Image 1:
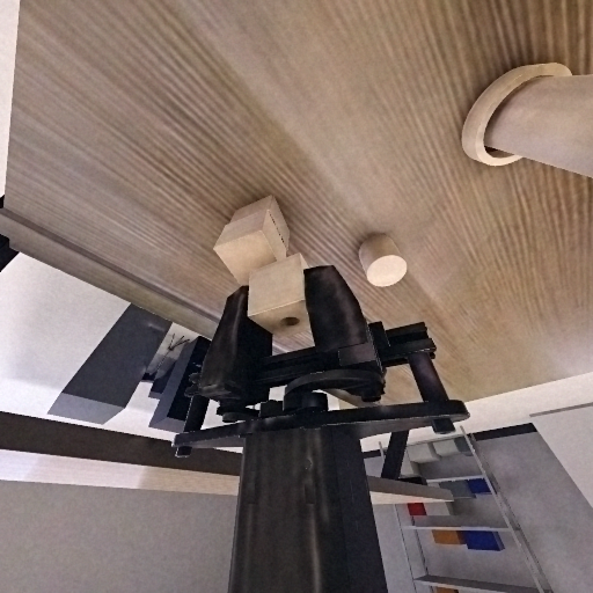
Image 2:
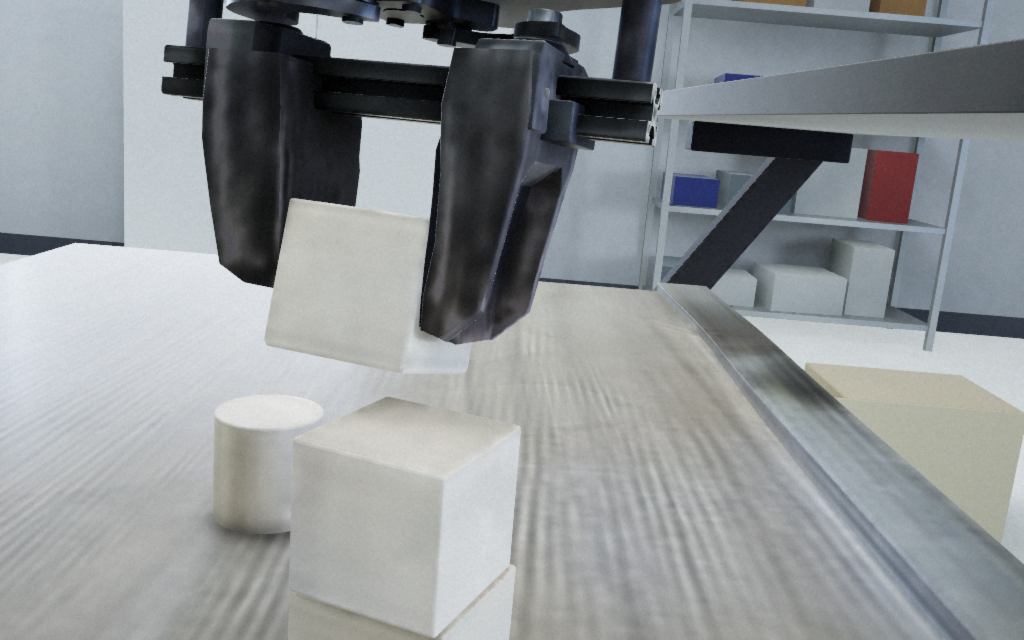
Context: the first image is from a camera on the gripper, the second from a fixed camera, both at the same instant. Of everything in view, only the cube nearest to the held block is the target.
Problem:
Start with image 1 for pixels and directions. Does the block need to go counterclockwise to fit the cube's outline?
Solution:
No
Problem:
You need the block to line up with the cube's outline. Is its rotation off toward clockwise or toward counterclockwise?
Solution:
It's off toward counterclockwise.
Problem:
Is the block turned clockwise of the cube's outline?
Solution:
No.
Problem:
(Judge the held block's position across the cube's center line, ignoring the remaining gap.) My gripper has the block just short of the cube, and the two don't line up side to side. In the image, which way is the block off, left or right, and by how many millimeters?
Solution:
Right, 20.9 mm
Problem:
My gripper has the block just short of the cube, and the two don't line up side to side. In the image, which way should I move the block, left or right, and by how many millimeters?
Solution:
Left, 20.9 mm
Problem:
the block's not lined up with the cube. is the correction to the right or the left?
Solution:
to the left
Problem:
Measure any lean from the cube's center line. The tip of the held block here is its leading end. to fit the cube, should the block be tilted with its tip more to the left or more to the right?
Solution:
right
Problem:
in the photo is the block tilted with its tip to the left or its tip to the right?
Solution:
left
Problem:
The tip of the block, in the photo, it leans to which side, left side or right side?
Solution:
left
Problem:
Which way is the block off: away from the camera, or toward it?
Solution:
away
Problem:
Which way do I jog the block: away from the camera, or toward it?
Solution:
toward
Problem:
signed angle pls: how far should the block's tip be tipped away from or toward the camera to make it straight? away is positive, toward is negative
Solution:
+11°
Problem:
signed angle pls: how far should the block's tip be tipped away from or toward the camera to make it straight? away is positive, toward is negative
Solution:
+11°
